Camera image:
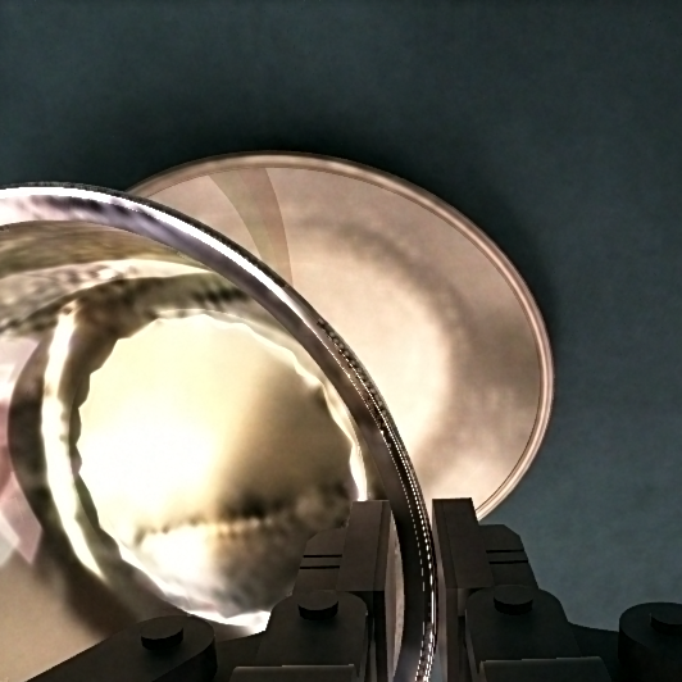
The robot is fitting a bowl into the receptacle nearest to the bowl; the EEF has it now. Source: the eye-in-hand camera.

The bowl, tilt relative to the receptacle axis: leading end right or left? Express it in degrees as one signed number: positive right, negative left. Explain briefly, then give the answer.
Leading end at (213, 472)
30 mm back along its center line: (134, 525)
If it were straight, that would be at (182, 575)
The difference has a component of 58.1 px left
At about 5.3 px/mm, that's 58.1 / 5.3 = 11.0 mm
Its tail end leans asin(11.0 / 30) = 22° that way, so its leading end points right
So: 22
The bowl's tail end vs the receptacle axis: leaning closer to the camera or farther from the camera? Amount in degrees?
Closer, 16°
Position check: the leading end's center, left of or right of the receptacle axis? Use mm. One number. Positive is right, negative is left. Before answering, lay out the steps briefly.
Leading end at (213, 472), receptacle at (298, 396)
Gap along the axis ≈ 44.0 mm
Pushed straight in, it lands at (248, 358)
Its miss has a component of 57.7 px left
Scale that way ≈ 3.85 px/mm
Offset = 57.7 / 3.85 = 15.0 mm
So: -15.0
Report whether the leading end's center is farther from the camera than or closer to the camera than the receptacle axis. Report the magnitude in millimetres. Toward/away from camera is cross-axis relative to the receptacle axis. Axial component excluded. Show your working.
Leading end at (213, 472), receptacle at (298, 396)
Gap along the axis ≈ 44.0 mm
Pushed straight in, it lands at (248, 358)
Its miss has a component of 25.2 px closer to the camera
Scale that way ≈ 3.01 px/mm
Offset = 25.2 / 3.01 = 8.4 mm
So: Closer, 8.4 mm
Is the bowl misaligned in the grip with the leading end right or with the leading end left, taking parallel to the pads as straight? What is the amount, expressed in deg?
Right, 18°
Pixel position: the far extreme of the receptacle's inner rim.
(253, 554)
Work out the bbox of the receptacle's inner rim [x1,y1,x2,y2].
[54, 169, 540, 559]
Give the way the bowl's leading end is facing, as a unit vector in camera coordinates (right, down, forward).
[0.31, -0.27, 0.91]
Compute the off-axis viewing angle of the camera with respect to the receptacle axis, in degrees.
38°
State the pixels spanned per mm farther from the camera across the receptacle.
2.9
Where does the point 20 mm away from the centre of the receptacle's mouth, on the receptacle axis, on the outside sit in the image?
(287, 445)
